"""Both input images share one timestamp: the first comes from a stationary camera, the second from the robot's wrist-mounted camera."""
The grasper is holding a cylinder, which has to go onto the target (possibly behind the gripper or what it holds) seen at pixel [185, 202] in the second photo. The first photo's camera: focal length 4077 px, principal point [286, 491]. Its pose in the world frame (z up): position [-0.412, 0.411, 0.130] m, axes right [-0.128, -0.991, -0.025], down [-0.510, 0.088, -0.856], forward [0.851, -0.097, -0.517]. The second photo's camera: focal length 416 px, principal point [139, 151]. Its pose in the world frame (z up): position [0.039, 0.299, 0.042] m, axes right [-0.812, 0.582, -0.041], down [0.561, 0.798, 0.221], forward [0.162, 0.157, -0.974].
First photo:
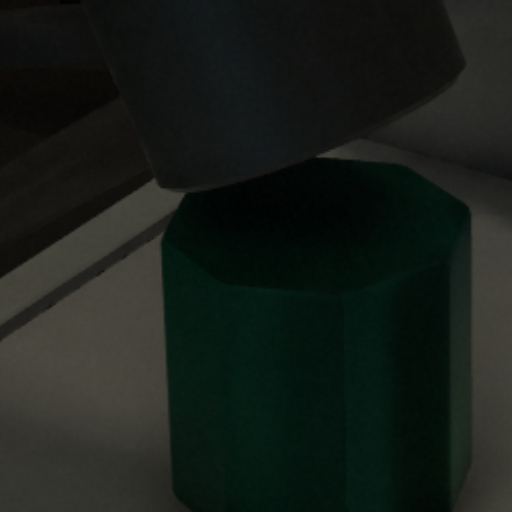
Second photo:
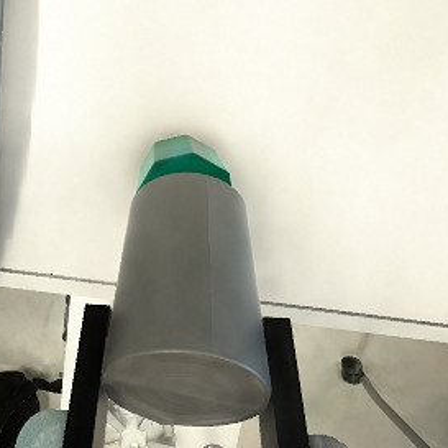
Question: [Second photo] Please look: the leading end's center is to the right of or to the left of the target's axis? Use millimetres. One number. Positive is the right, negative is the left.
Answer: 0
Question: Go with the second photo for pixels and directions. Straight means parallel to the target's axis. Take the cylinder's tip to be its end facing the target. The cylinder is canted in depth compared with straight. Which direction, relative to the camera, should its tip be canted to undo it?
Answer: Away from the camera
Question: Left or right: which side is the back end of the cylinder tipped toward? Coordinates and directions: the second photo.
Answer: Left
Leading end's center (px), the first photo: [314, 129]
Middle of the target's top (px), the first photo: [315, 219]
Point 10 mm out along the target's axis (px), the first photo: [313, 150]
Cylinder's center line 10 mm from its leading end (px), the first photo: [285, 57]
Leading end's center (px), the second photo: [187, 214]
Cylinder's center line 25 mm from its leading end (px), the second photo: [186, 271]
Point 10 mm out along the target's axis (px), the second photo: [187, 212]
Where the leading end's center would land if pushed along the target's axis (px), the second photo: [185, 202]
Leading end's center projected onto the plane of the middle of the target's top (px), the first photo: [316, 218]
